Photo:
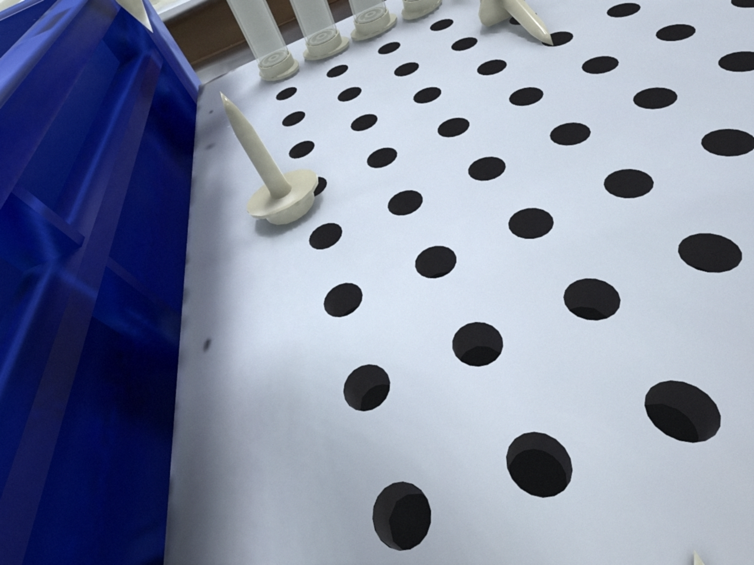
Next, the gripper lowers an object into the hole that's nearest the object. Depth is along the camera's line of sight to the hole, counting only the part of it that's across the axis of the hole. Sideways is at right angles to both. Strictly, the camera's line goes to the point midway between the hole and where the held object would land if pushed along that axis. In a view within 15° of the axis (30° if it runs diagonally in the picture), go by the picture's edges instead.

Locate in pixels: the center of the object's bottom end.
(153, 33)

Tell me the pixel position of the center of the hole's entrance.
(343, 299)

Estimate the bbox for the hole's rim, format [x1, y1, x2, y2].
[323, 282, 362, 317]

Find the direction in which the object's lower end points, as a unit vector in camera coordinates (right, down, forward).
[0.18, 0.43, 0.89]

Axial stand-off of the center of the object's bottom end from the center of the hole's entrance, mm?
61.8 mm

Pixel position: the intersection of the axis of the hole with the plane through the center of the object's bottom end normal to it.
(179, 39)

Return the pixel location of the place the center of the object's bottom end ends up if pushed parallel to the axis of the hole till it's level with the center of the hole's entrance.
(318, 280)

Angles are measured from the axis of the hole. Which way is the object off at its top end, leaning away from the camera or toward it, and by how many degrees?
Toward the camera, 13°

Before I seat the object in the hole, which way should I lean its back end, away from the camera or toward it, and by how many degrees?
Away from the camera, by 13 degrees.

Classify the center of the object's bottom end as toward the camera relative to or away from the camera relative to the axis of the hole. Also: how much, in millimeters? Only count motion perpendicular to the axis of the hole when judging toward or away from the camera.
away, 9.9 mm

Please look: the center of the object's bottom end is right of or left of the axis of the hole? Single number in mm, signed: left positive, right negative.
+2.5

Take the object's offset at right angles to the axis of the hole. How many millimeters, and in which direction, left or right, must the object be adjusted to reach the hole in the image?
2.5 mm, right

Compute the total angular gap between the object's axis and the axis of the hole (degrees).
13°

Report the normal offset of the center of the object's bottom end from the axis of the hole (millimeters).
10.2 mm
